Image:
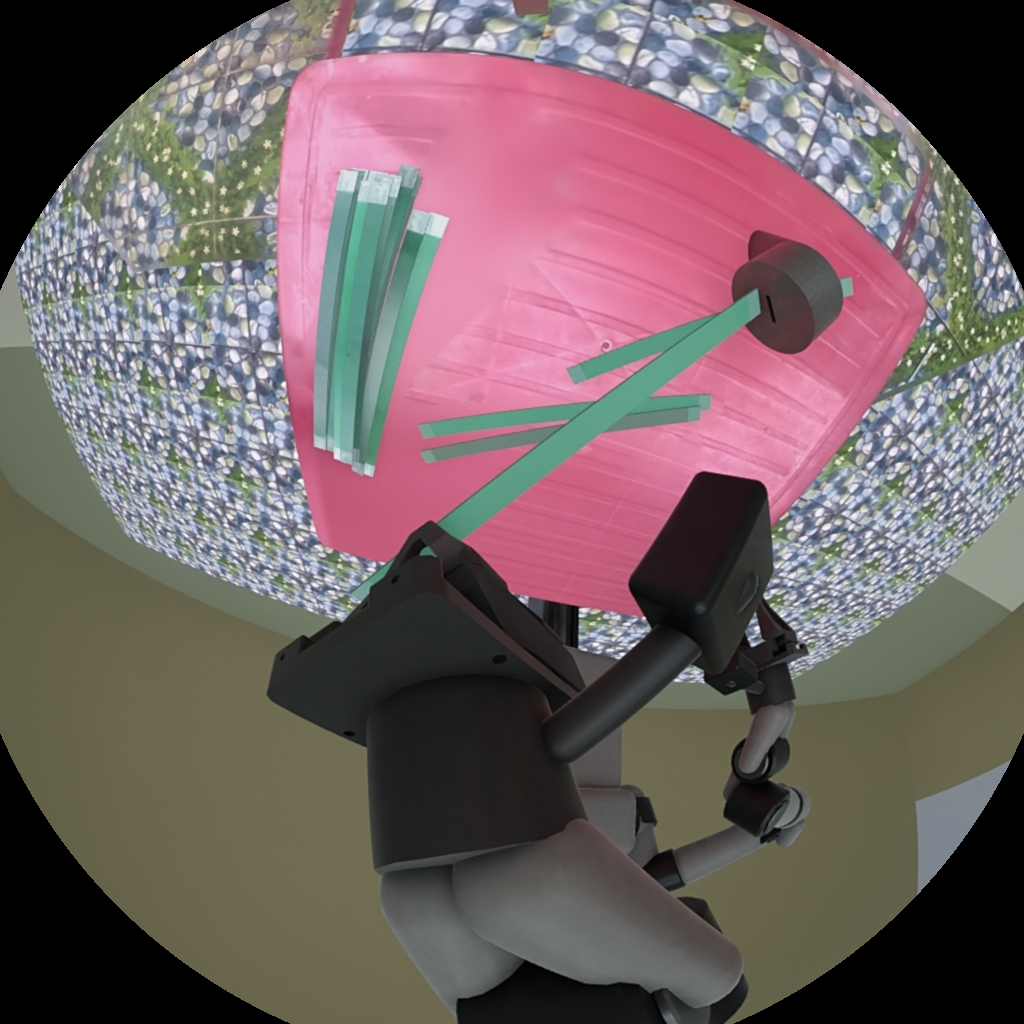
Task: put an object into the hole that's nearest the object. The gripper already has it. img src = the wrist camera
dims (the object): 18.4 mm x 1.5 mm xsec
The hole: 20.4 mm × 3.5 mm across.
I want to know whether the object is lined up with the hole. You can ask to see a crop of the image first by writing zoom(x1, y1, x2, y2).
zoom(700, 240, 810, 350)
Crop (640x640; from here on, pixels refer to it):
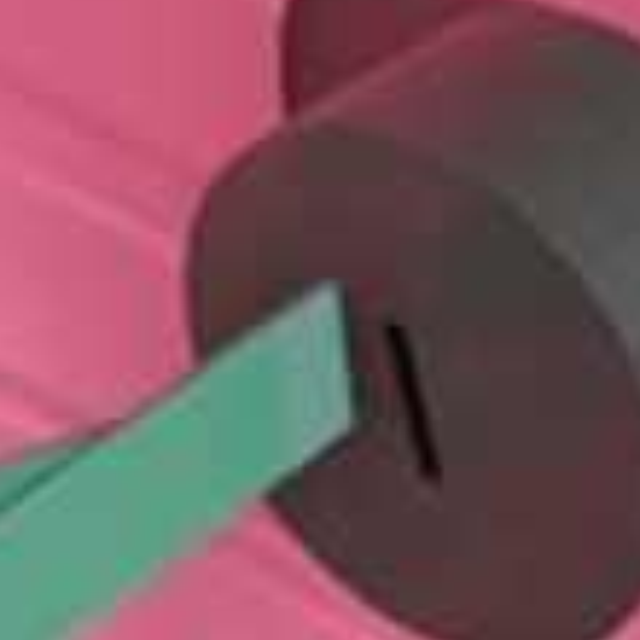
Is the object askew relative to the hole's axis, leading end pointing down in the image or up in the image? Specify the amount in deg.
0°
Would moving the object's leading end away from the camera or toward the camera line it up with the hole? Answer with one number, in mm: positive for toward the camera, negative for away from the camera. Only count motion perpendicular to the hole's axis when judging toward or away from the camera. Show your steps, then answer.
Leading end at (338, 354), hole at (413, 403)
Gap along the axis ≈ 8.4 mm
Pushed straight in, it lands at (375, 327)
Its miss has a component of 15.2 px toward the camera
Scale that way ≈ 5.8 px/mm
Offset = 15.2 / 5.8 = 2.6 mm
Answer: -2.6
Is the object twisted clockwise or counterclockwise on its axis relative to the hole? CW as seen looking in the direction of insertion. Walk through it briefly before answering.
Across its leading end, its midline runs from (328, 282) to (346, 423)
Matched to the hole, that would run from (317, 280) to (357, 426)
So it's rolled about 9° clockwise
Answer: clockwise
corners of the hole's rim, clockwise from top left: (381, 321), (405, 324), (444, 484), (421, 479)
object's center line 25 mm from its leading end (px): (219, 439)
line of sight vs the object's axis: 43°
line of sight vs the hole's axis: 43°
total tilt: 1°
